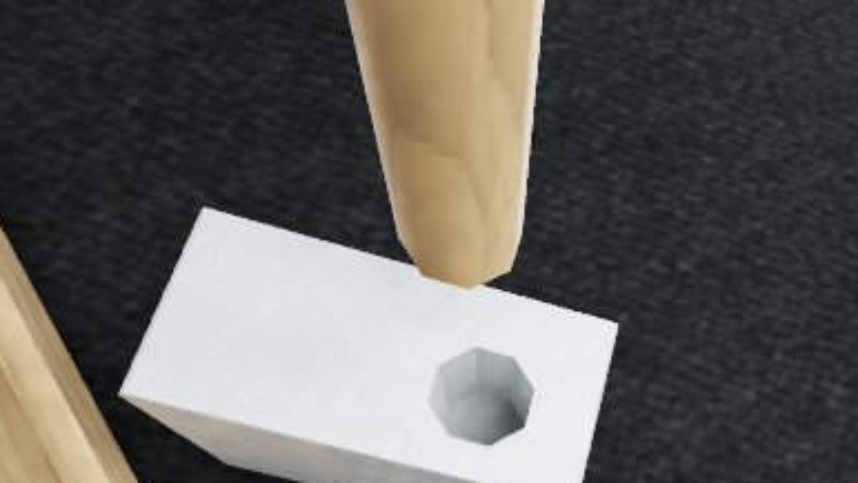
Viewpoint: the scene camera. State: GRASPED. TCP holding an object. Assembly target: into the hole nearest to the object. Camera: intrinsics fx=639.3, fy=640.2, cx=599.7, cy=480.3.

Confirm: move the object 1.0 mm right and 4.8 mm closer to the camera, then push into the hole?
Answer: Yes. It's already straight, so go ahead.
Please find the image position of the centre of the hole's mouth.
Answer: x=481, y=395
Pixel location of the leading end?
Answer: x=461, y=238
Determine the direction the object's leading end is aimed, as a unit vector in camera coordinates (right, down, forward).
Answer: [-0.17, 0.21, 0.96]
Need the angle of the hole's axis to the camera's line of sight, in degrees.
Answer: 20.8
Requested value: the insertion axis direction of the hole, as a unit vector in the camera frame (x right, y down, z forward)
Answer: [-0.16, 0.23, 0.96]
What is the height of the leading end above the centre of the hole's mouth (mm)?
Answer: 27.0
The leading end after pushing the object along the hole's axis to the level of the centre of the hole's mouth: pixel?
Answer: x=472, y=361
